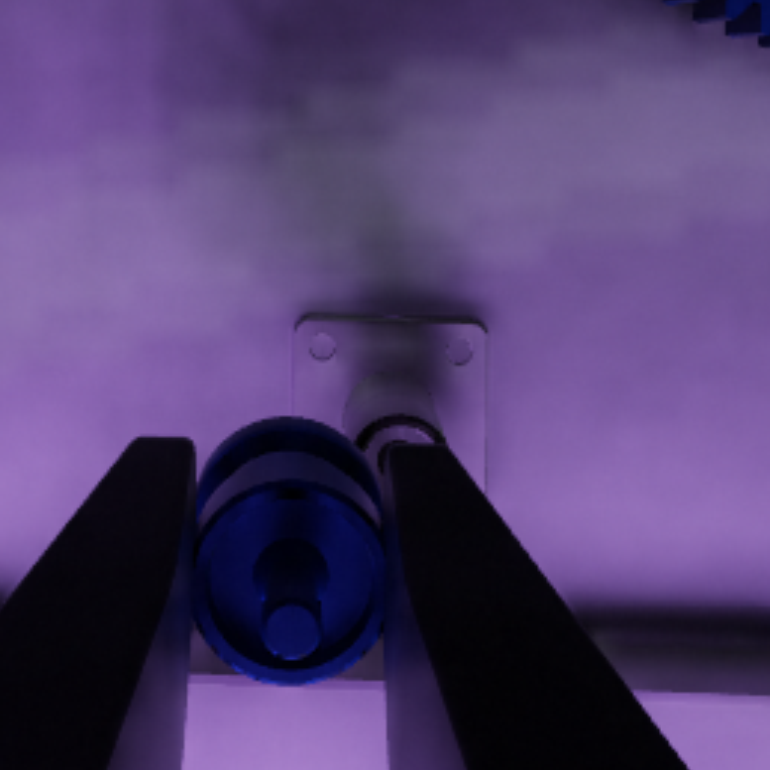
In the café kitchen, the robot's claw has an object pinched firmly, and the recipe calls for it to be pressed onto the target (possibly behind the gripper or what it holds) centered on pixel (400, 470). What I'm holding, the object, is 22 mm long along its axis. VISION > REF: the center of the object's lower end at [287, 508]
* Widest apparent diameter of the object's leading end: 190 px
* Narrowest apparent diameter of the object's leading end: 187 px
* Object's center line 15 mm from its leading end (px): [290, 584]
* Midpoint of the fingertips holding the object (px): [277, 500]
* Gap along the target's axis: 2.8 mm
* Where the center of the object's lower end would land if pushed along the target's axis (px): [288, 496]
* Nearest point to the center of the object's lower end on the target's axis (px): [403, 481]

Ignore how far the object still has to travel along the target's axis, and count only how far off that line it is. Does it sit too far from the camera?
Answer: Yes.

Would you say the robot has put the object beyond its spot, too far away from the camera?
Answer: Yes

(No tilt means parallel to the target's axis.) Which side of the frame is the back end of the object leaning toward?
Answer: Right

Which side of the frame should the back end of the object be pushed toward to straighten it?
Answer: Left

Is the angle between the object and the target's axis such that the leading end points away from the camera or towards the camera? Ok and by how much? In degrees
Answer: 0 degrees

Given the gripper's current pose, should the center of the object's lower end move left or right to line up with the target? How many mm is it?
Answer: 9.0 mm right
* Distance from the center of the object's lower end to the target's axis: 9.1 mm
